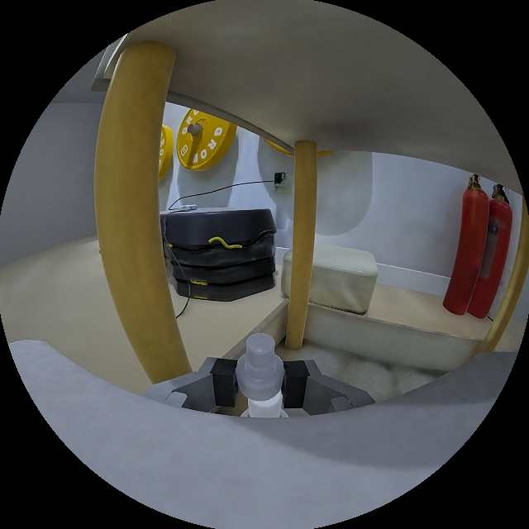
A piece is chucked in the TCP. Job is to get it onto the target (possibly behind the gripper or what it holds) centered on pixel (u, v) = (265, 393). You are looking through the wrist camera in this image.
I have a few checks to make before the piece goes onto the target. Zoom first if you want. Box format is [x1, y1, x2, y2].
[180, 320, 330, 470]
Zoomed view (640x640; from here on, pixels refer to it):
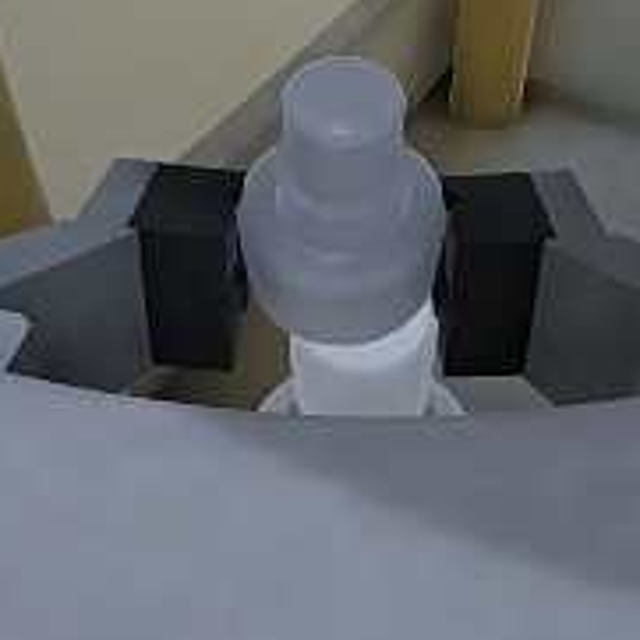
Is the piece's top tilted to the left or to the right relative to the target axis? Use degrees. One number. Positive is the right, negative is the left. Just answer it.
+1
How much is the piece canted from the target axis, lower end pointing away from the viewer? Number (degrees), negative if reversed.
+8
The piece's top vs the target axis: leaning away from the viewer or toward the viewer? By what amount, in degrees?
Toward, 8°
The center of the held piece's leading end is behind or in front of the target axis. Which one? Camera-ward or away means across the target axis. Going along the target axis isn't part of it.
Behind
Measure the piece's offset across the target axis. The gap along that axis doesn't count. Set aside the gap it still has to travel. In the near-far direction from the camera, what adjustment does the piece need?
Move it nearer the camera.
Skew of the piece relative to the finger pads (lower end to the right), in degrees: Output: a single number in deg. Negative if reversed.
0
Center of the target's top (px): [363, 312]
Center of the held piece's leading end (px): [341, 264]
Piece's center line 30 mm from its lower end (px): [343, 121]
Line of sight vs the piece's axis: 26°
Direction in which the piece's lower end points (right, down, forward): [-0.02, 0.89, 0.46]
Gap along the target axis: 0.004 m
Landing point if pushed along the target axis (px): [341, 280]
